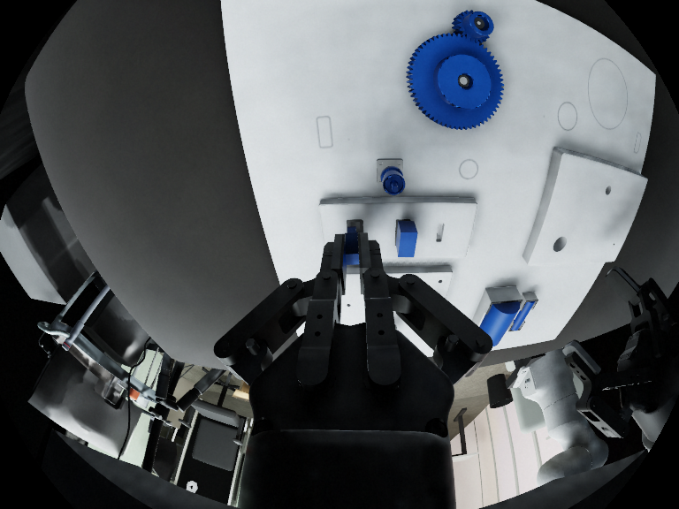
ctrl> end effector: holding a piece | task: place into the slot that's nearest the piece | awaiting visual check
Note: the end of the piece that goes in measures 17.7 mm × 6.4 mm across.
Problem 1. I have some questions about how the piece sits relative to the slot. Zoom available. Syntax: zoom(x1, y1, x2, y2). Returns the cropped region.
zoom(320, 180, 420, 280)
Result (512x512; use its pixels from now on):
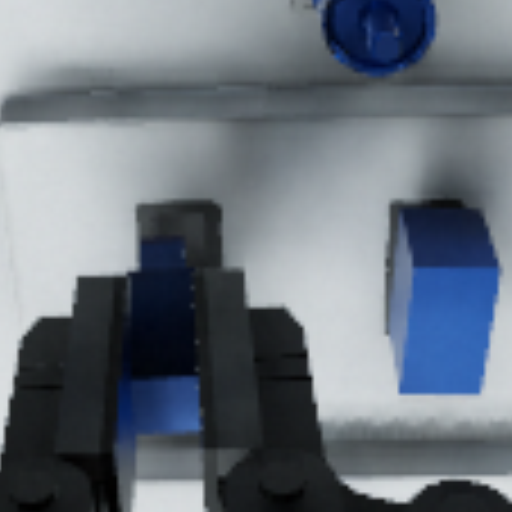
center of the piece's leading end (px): (165, 287)
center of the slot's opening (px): (181, 271)
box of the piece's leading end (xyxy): [138, 235, 190, 337]
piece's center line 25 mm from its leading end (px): (166, 401)
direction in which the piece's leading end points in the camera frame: [0.04, -0.64, 0.76]
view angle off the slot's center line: 33 degrees
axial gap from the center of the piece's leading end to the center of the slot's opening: 2 mm
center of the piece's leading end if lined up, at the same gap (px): (180, 278)
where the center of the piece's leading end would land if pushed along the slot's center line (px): (165, 281)

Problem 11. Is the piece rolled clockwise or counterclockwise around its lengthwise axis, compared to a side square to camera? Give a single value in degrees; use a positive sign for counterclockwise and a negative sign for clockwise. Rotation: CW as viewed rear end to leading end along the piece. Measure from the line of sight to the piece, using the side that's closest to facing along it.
3

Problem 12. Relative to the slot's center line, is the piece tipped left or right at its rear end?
right

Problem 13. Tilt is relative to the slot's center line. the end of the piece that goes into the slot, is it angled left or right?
left

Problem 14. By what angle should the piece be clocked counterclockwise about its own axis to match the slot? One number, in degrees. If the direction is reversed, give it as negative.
0

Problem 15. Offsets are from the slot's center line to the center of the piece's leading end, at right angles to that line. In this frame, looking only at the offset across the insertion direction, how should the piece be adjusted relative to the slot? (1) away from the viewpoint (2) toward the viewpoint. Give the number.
2

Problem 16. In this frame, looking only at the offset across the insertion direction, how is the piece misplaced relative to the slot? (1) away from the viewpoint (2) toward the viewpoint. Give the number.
1

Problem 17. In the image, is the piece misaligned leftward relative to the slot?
Yes
